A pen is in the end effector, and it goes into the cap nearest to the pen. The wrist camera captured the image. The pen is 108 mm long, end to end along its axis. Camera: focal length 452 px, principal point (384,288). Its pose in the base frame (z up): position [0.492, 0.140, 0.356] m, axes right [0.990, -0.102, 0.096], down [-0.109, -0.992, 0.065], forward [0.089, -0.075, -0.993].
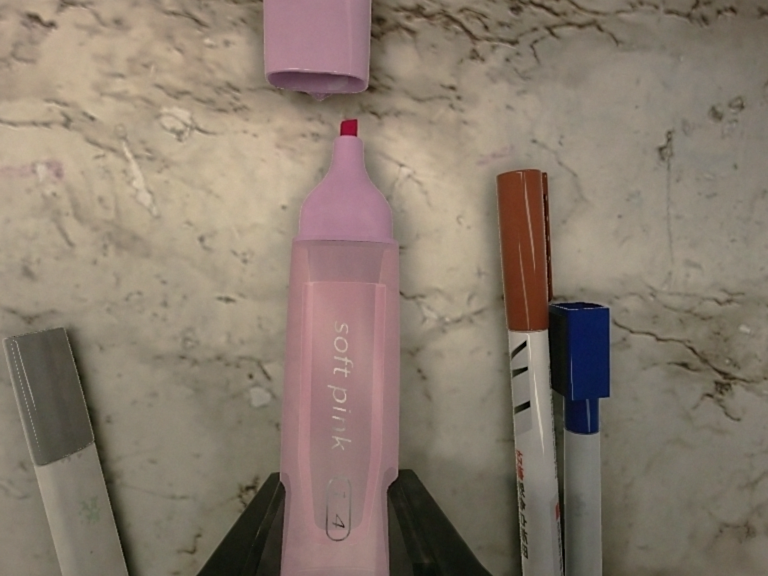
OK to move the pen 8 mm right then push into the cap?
No. That move goes the wrong way. Swing the pen's back end 12 deg to the far side, pivoting on its leading end. Move the pen 8 mm left. Then guide it straight in.
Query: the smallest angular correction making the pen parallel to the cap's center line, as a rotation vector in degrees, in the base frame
[12, -2, 1]
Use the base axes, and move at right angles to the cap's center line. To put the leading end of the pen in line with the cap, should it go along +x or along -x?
-x
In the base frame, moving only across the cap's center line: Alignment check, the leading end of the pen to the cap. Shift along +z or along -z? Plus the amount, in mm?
2 mm +z
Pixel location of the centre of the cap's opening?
(317,82)
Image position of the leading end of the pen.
(349,118)
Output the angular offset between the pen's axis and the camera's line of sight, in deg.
64
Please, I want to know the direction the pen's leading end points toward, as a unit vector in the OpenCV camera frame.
[0.02, -1.00, 0.10]
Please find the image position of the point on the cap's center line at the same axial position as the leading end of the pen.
(317,114)
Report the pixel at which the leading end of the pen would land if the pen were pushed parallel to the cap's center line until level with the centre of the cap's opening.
(349,87)
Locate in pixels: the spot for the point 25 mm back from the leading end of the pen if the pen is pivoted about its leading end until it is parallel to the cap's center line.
(347,222)
